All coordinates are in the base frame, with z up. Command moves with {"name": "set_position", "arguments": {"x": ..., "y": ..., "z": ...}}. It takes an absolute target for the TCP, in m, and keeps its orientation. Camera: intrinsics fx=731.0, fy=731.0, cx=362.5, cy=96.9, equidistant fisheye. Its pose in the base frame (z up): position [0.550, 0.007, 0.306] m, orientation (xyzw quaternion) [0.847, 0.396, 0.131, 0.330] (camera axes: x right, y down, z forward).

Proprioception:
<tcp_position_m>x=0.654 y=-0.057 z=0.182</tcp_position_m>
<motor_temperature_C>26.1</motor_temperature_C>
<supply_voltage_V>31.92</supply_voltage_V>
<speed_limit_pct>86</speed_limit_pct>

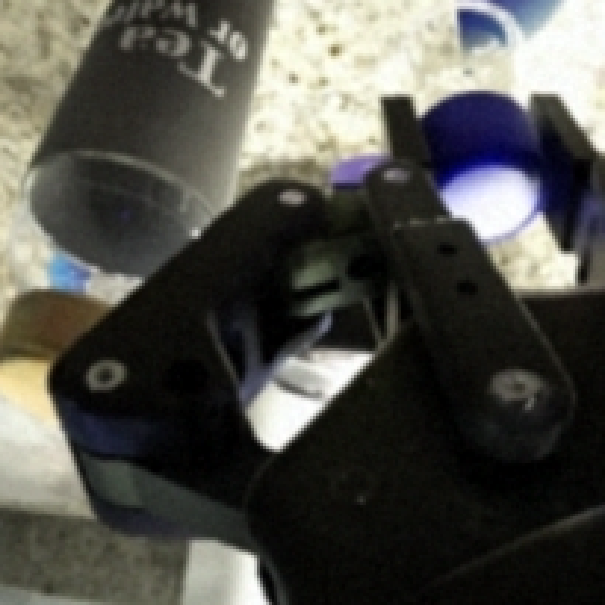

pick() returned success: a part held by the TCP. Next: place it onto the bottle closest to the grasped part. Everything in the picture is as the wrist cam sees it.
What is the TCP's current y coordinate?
-0.057 m
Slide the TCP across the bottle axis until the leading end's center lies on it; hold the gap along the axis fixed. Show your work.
Now at x=0.654 y=-0.057 z=0.182
Move by x=-0.002 y=0.001 z=0.000
x: 0.654 - 0.002 = 0.652
y: -0.057 + 0.001 = -0.056
z: 0.182 + 0.000 = 0.182
Answer: {"name": "set_position", "arguments": {"x": 0.652, "y": -0.056, "z": 0.182}}
